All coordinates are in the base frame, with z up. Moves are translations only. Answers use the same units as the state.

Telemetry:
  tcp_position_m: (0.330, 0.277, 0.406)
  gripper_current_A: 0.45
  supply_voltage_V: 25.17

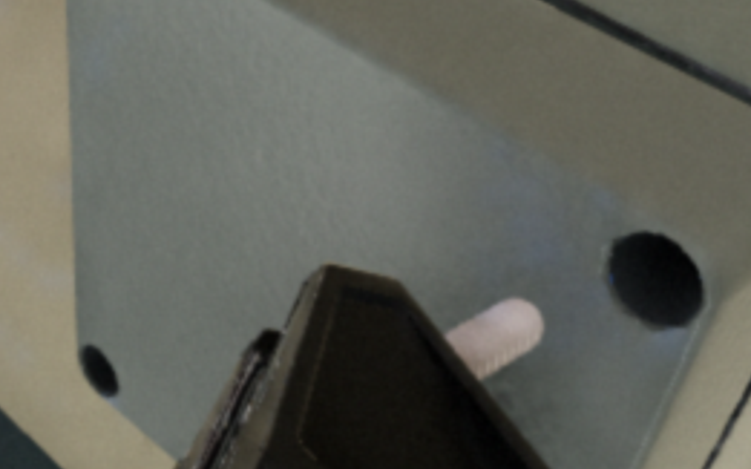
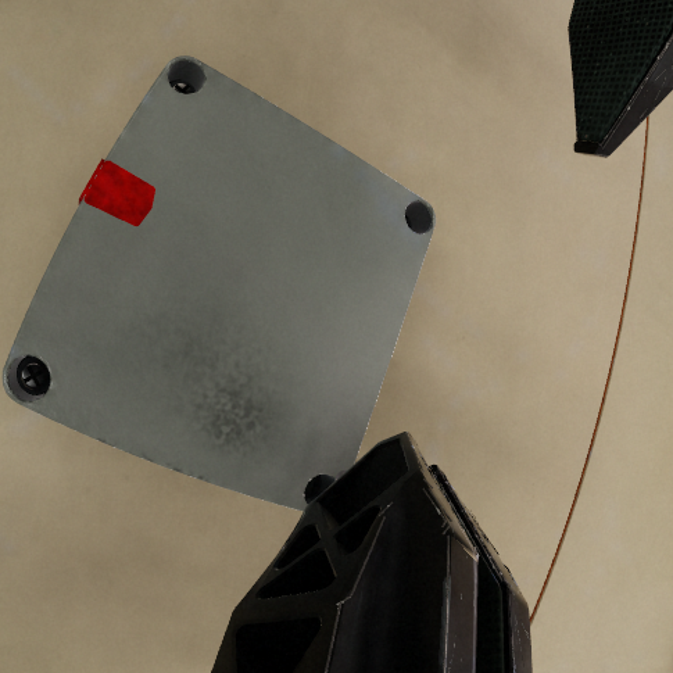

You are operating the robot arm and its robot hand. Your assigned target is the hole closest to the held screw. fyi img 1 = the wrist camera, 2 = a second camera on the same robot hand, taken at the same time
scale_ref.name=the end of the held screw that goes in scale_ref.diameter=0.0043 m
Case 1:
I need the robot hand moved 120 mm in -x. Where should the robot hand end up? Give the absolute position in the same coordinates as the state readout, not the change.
(0.210, 0.277, 0.406)
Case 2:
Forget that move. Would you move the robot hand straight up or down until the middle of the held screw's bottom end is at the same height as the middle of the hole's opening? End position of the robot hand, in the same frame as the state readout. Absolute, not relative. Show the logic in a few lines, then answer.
Now at (0.330, 0.277, 0.406)
Move by (0.000, 0.000, -0.009)
x: 0.330 + 0.000 = 0.330
y: 0.277 + 0.000 = 0.277
z: 0.406 - 0.009 = 0.397
Answer: (0.330, 0.277, 0.397)
